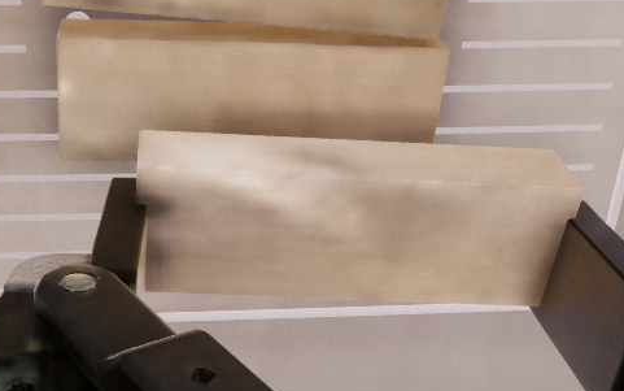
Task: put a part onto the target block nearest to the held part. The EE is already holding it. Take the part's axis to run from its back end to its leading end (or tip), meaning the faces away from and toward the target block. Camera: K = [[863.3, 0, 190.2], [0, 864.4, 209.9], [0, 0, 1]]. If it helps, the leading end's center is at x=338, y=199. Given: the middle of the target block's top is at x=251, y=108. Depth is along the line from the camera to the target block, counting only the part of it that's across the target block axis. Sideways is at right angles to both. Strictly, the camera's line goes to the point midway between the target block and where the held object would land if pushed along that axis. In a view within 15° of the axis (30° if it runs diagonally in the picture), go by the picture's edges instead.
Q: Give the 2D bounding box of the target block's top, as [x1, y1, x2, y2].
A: [56, 37, 451, 173]
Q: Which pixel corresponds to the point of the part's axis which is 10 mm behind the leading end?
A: x=348, y=227
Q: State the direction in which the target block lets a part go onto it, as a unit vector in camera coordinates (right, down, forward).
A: [-0.05, -0.45, 0.89]
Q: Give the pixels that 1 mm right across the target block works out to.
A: 5.1
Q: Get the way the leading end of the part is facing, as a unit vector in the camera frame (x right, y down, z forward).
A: [-0.02, -0.51, 0.86]
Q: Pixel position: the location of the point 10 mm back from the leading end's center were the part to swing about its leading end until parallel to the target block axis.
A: x=350, y=224
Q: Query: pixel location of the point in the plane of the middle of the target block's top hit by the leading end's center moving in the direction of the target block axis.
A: x=323, y=166
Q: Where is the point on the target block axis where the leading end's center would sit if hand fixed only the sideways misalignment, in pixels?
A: x=261, y=138
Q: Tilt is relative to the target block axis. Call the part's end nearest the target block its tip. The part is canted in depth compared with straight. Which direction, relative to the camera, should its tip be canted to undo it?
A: Away from the camera
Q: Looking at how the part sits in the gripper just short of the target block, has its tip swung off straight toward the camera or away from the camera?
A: Its tip has swung 3° toward the camera.
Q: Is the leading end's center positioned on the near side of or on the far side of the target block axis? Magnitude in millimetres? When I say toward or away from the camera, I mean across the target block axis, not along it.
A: 17.5 mm to the far side
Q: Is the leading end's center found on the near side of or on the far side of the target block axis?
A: Far side
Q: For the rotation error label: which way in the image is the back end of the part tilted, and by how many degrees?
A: Left, 3°
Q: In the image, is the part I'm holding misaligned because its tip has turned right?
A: Yes
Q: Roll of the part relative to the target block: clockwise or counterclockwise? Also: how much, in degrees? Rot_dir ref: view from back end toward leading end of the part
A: 1° clockwise
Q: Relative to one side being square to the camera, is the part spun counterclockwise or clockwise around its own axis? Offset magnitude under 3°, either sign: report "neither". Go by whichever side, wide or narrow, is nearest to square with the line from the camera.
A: Clockwise
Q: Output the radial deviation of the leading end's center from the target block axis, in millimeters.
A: 19.7
